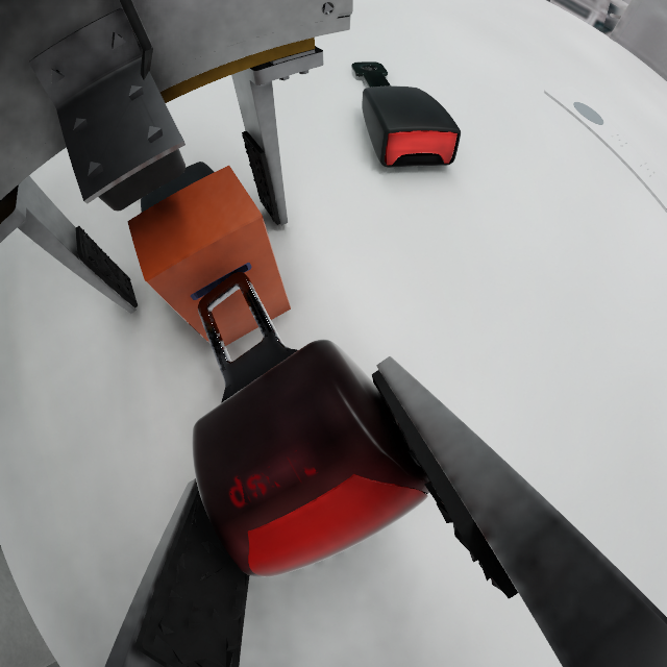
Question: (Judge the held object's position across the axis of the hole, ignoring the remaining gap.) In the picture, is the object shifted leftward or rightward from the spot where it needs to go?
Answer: It's shifted leftward.

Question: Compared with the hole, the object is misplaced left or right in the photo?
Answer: Left

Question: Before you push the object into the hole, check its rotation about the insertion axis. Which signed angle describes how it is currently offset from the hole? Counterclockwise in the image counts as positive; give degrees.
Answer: +13°

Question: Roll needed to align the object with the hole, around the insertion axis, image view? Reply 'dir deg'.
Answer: cw 13

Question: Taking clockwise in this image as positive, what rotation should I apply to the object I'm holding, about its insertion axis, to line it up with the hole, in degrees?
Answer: +13°

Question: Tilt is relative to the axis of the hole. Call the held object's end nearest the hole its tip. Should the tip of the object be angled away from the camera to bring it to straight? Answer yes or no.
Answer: no

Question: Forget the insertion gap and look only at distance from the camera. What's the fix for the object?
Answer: Move it away from the camera.

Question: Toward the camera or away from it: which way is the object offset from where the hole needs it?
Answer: Toward

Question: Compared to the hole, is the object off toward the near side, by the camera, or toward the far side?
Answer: Toward the near side, 5 mm.

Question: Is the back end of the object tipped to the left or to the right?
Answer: left
